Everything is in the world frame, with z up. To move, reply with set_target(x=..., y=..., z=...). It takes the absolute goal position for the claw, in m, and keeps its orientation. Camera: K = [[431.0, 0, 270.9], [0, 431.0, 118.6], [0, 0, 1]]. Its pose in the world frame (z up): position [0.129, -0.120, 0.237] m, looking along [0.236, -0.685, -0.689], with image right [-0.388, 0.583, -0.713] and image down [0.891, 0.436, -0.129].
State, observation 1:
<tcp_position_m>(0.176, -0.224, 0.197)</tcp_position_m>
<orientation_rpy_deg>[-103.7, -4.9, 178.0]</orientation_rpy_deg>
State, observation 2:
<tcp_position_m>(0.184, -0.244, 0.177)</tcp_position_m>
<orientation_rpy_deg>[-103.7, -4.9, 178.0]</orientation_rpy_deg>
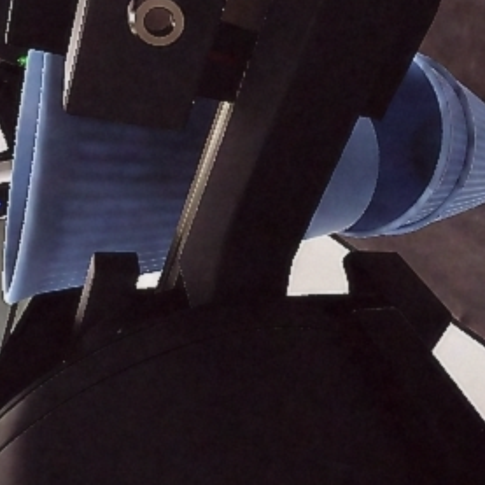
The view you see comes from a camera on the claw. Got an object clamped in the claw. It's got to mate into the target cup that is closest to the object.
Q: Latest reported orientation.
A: [-103.7, -4.9, 178.0]
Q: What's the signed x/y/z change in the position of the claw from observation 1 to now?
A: (0.008, -0.020, -0.020)
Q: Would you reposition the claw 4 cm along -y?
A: set_target(x=0.184, y=-0.284, z=0.177)
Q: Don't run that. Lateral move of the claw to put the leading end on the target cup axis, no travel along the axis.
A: set_target(x=0.172, y=-0.246, z=0.177)
